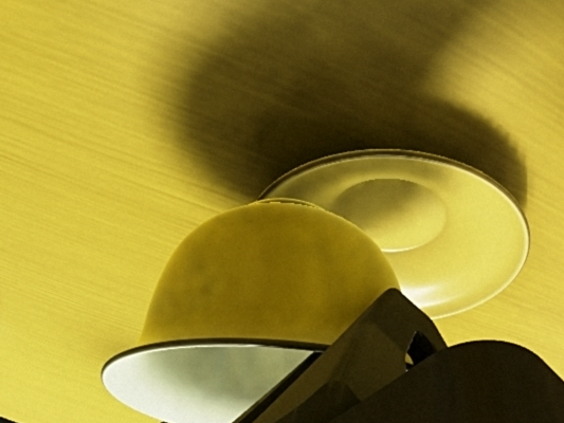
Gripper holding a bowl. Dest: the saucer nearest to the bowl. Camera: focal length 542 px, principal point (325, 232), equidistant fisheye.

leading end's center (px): (284, 229)
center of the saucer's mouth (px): (387, 256)
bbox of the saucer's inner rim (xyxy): [251, 159, 523, 321]
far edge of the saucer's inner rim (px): (372, 320)
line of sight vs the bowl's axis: 56 degrees
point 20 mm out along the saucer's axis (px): (385, 308)
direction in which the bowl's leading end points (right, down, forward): [0.01, -0.83, 0.55]
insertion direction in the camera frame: [0.09, -0.79, 0.60]
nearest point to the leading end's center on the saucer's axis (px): (387, 266)
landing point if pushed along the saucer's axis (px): (286, 219)

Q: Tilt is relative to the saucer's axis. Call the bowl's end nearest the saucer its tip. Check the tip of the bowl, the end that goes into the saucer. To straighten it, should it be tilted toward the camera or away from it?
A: Away from it

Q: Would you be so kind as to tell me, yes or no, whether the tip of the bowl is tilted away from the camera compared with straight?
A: No

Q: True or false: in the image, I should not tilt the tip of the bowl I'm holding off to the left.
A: True

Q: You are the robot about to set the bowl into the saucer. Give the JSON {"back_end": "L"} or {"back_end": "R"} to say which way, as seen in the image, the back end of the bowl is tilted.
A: {"back_end": "R"}

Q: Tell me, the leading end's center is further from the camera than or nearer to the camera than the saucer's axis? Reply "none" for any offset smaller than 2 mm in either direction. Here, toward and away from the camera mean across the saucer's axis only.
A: nearer

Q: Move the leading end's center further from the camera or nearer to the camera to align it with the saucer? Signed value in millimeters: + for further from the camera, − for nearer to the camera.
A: 14
